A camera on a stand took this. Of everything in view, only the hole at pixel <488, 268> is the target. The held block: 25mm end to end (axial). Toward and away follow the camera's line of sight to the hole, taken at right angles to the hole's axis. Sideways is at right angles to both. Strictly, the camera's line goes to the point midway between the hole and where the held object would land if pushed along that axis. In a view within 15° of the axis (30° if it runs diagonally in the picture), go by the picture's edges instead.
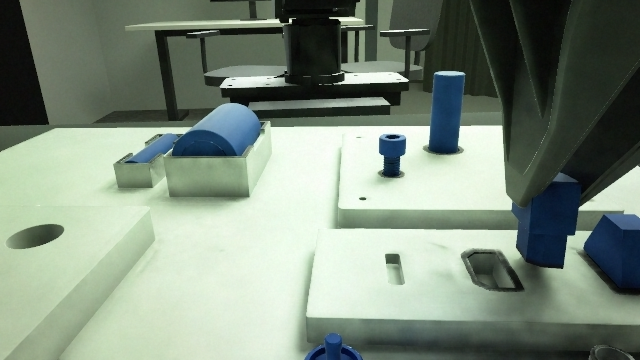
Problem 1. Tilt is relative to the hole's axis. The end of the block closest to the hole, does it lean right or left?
It leans right.
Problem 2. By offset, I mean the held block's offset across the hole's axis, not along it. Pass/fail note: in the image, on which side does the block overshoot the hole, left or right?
Right
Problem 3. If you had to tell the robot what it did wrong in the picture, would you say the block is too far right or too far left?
I'd say it's too far right.
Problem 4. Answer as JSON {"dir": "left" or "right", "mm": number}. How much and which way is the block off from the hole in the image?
{"dir": "right", "mm": 12.4}
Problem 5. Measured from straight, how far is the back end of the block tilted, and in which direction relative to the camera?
9°, away from the camera
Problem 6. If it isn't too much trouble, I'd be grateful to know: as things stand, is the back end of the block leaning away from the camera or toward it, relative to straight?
Away
